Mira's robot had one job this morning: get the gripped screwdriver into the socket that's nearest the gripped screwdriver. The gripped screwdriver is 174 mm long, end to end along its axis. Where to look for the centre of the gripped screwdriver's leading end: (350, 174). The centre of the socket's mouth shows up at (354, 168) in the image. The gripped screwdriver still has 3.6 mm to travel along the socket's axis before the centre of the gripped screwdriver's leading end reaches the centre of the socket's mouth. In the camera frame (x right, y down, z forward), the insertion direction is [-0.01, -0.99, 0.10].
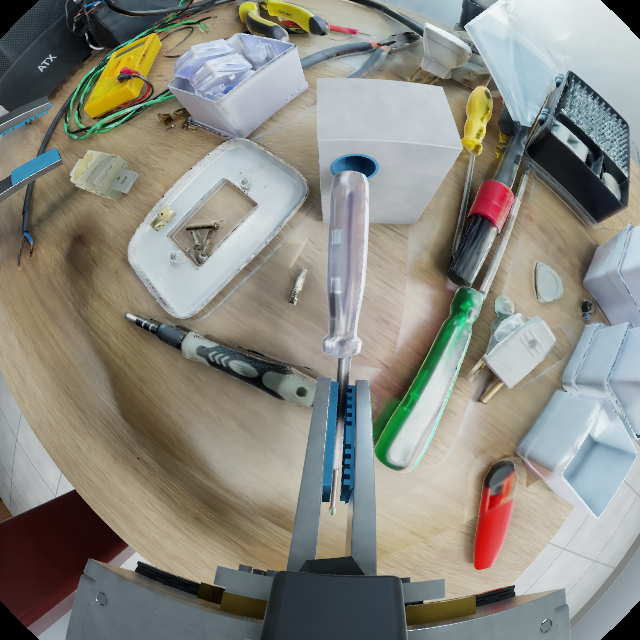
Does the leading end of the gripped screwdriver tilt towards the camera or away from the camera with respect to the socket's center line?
Towards

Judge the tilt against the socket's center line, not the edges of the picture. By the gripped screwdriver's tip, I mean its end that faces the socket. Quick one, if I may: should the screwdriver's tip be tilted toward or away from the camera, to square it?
Away
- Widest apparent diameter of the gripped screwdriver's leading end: 33 px
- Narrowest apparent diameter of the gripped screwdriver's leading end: 12 px

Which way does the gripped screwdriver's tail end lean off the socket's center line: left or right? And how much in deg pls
5 degrees left

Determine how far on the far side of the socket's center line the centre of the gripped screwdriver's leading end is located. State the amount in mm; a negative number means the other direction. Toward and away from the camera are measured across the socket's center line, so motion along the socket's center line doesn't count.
0.0
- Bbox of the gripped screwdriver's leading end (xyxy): [334, 168, 366, 180]
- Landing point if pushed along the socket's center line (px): (350, 168)
